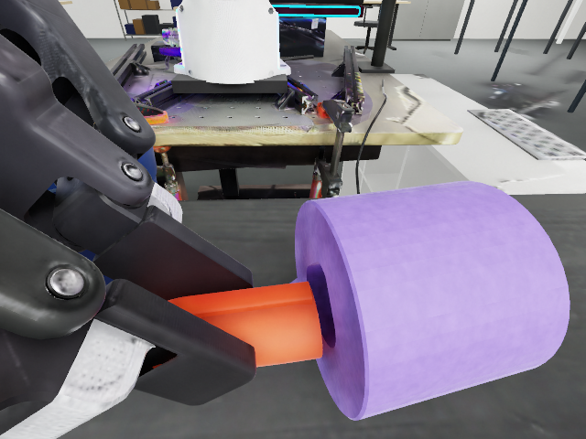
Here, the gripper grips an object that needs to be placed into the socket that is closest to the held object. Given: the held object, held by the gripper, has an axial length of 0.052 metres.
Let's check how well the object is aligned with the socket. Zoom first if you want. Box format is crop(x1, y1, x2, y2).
crop(190, 220, 380, 410)
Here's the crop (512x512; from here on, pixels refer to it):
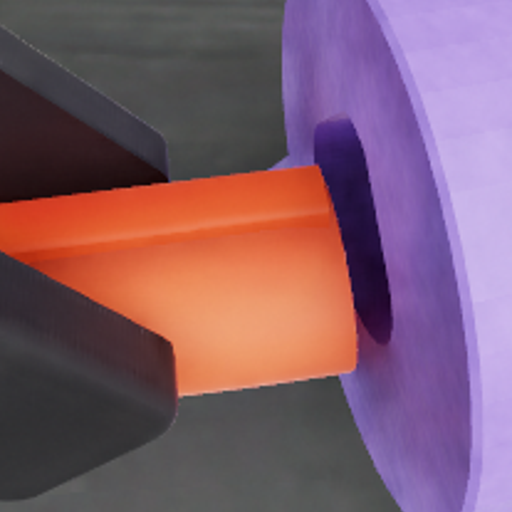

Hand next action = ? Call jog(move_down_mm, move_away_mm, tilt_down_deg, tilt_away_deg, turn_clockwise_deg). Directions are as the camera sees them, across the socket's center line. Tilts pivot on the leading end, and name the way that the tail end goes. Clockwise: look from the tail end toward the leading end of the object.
jog(-3.3, -3.4, 4, -4, 0)
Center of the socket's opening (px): (348, 219)
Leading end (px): (333, 256)
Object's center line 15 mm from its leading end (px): (190, 275)
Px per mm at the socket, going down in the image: 10.2
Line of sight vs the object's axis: 82°
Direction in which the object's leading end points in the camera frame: [0.99, -0.10, 0.11]
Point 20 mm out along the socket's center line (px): (152, 258)
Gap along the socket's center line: 2 mm
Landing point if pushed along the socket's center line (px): (347, 253)
